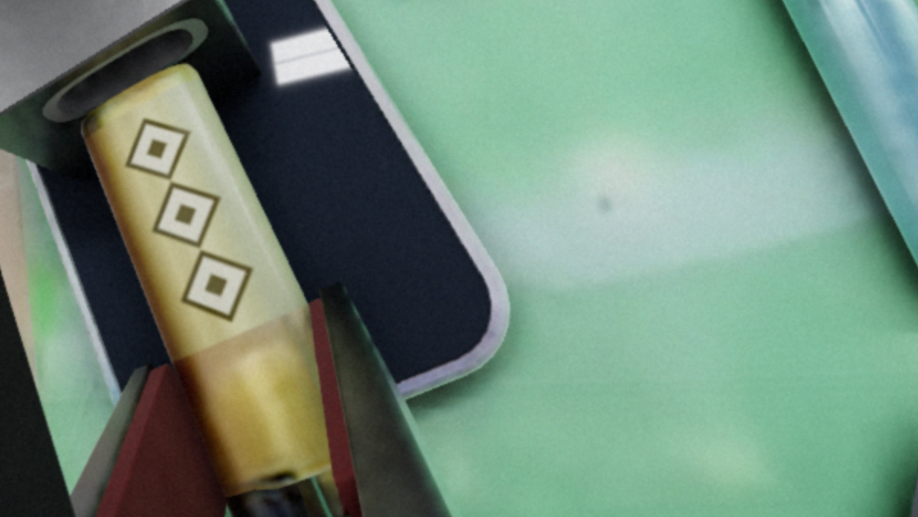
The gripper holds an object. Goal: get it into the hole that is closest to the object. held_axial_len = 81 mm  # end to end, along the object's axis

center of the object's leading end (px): (134, 94)
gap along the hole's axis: 2 mm
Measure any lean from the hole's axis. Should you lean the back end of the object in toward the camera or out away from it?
toward
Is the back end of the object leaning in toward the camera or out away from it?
away
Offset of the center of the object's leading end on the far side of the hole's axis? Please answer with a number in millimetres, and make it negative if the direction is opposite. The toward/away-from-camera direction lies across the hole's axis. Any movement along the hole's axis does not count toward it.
6
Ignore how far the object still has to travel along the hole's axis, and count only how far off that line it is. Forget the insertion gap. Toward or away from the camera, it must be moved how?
Toward the camera
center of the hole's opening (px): (124, 73)
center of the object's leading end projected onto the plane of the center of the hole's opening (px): (131, 86)
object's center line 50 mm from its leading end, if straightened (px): (251, 357)
